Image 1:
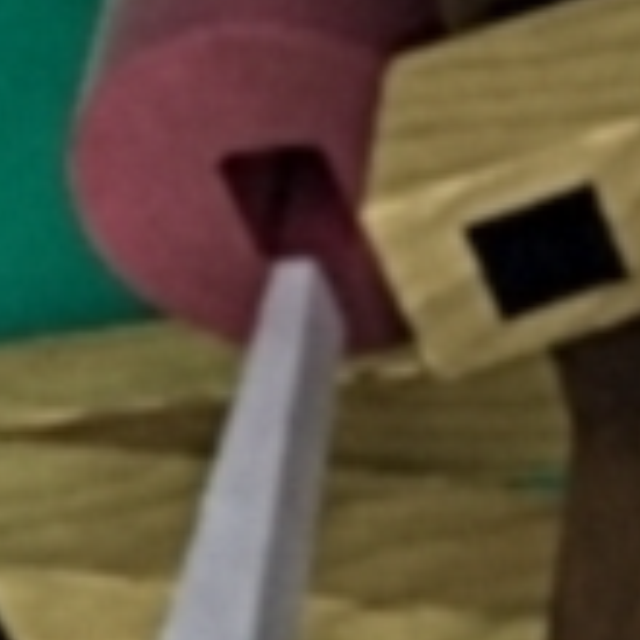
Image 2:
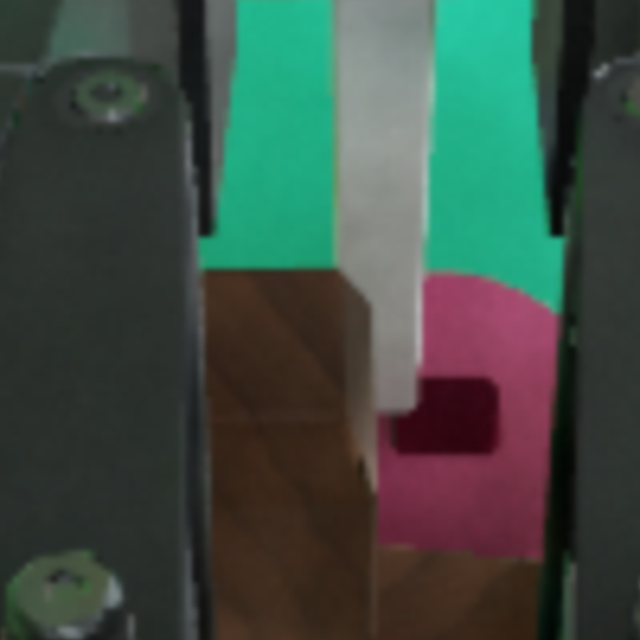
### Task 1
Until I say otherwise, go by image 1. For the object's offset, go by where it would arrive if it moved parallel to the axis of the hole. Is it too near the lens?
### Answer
No
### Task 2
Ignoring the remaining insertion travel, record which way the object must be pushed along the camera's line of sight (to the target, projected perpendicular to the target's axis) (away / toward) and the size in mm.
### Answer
Toward, 6 mm
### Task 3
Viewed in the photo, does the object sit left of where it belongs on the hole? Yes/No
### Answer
No
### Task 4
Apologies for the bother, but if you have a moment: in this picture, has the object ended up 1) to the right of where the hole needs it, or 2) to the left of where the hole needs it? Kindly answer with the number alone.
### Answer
1
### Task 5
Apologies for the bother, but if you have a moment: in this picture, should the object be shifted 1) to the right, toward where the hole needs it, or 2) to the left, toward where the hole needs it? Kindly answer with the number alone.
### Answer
2
